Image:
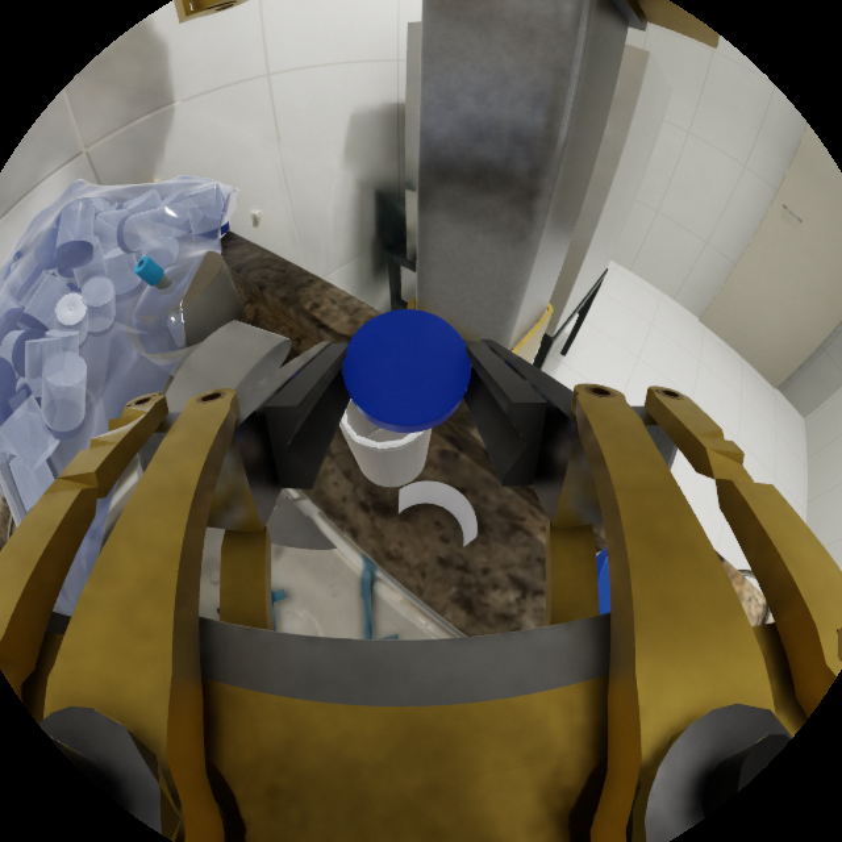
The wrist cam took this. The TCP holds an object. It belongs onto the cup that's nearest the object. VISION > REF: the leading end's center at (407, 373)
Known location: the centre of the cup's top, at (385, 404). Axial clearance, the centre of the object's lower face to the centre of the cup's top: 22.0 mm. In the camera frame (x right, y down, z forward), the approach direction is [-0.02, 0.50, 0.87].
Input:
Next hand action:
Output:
Swing the object's top 15° to the far side, pivoting on its leading end. Move the object 9.7 mm left. Then push it straight on.
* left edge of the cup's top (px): (339, 407)
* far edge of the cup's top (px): (383, 368)
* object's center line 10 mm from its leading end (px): (406, 362)
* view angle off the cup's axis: 33°
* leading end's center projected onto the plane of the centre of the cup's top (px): (407, 405)
